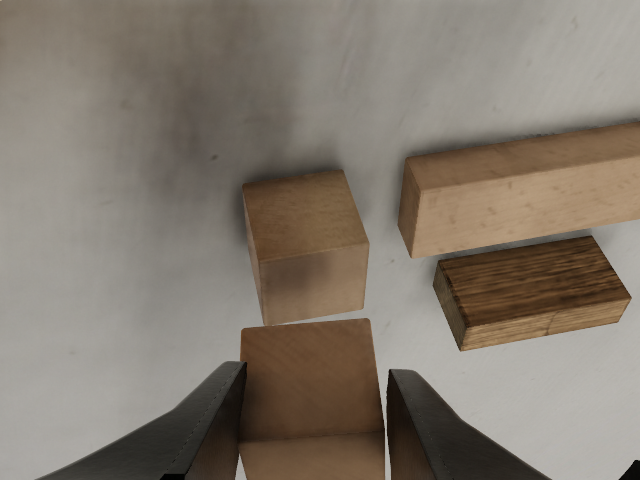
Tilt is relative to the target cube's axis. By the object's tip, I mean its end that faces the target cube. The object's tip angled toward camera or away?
away

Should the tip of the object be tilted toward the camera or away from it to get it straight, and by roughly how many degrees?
Toward the camera, 7°

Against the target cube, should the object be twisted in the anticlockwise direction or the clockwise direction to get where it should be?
clockwise

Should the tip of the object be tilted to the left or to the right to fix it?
The tip should be tilted to the left.

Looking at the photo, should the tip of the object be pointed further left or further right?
It should be pointed further left.

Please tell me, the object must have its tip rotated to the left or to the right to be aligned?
To the left.

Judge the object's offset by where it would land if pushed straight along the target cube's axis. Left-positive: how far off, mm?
6.0 mm

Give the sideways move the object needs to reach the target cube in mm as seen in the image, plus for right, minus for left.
+6.0 mm

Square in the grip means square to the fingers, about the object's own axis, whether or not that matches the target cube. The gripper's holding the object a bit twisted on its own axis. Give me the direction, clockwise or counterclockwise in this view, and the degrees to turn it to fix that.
Clockwise, 5°

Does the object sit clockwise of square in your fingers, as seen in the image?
No

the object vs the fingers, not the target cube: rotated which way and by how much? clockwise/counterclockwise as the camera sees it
counterclockwise, 5°

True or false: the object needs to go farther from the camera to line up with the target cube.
True
